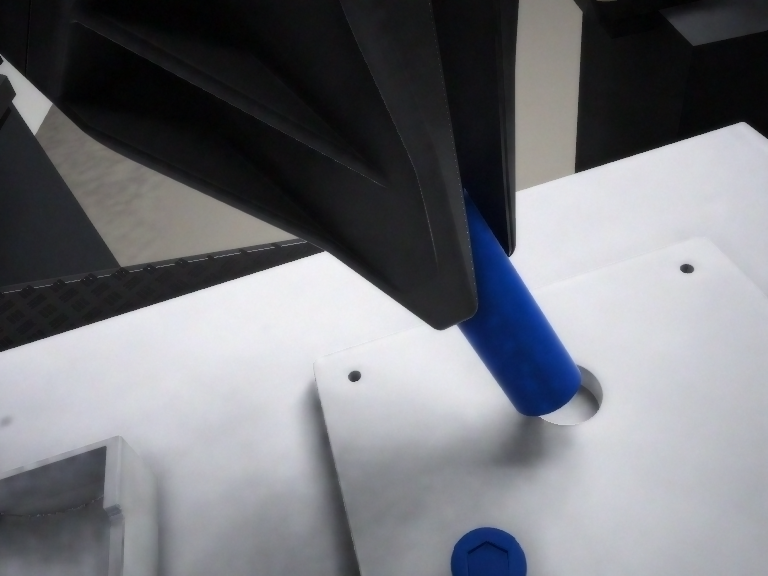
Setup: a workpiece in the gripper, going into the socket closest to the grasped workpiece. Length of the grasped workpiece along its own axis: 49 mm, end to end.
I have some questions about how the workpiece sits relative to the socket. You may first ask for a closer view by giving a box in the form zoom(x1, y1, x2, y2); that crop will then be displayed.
zoom(400, 290, 660, 550)
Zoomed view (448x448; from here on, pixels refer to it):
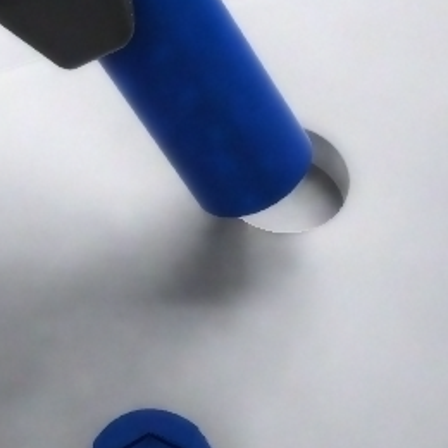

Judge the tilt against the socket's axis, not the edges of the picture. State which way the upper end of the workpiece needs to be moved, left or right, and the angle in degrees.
Right, 28 degrees

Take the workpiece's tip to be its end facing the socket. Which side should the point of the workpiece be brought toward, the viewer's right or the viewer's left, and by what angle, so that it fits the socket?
The viewer's left, 28°

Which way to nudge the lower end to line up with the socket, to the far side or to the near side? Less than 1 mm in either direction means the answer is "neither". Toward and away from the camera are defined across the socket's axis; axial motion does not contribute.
far side

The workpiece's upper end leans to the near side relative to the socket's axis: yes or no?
no

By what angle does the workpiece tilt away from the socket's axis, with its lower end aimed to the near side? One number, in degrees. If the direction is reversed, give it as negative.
+13

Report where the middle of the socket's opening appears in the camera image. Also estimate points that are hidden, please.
(281, 175)

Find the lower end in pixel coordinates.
(254, 172)

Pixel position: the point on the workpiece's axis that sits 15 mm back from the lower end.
(196, 85)

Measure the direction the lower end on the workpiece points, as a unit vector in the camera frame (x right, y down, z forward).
[0.55, 0.75, 0.36]

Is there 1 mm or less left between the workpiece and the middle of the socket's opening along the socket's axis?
no

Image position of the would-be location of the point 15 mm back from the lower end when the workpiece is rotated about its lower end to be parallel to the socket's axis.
(255, 97)

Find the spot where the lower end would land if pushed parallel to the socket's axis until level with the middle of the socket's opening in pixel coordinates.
(253, 212)

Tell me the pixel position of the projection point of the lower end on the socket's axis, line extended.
(283, 134)
